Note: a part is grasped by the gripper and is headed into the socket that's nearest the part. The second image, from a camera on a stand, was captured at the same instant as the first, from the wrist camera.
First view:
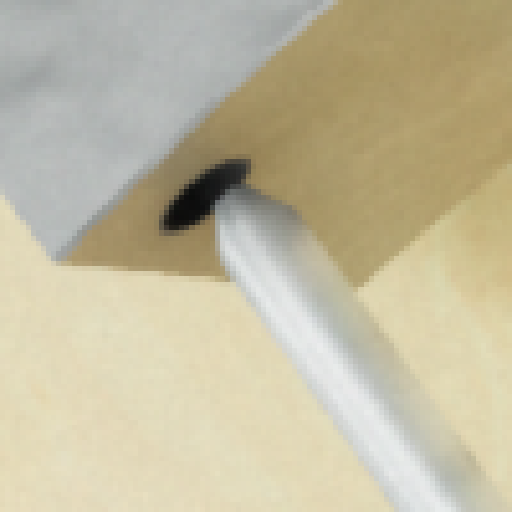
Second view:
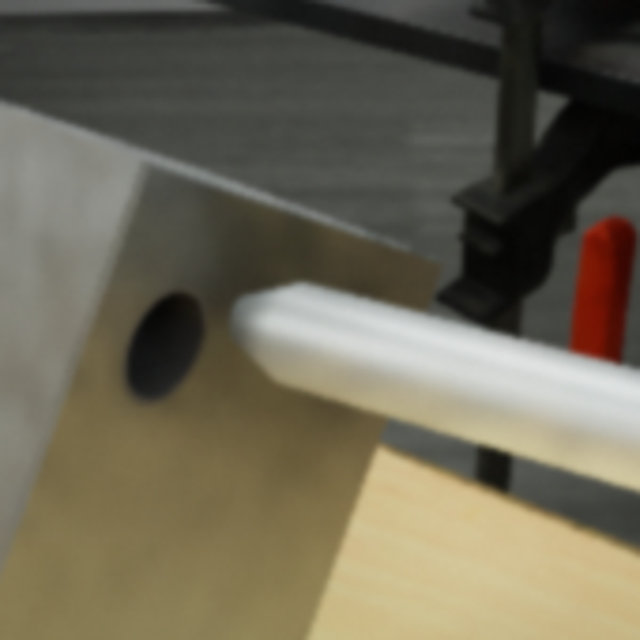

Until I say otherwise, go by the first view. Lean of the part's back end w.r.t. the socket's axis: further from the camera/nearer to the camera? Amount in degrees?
Nearer, 6 degrees

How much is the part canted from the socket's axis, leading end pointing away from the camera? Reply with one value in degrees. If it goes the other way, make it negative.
6

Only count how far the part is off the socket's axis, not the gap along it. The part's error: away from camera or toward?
Toward the camera.

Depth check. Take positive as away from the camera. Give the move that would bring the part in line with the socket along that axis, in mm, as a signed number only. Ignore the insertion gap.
+3.8

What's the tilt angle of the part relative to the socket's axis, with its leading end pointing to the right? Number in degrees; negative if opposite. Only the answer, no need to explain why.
3

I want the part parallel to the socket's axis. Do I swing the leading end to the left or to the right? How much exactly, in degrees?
Left, 3 degrees
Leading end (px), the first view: (232, 198)
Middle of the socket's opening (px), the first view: (205, 196)
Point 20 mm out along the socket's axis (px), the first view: (352, 385)
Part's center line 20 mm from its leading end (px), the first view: (369, 399)
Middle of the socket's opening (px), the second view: (165, 345)
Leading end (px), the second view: (242, 318)
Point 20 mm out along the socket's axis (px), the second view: (429, 463)
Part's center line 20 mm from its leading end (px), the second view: (520, 397)
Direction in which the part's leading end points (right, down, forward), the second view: [-0.80, -0.17, 0.58]
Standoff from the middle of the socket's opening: 3.2 mm
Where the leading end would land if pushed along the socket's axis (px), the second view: (203, 302)
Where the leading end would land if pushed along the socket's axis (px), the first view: (209, 169)

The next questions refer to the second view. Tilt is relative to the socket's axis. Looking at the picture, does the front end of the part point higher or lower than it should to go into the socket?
lower

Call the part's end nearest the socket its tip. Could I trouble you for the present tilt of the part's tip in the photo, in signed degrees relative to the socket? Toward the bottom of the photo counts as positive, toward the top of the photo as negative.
+6°
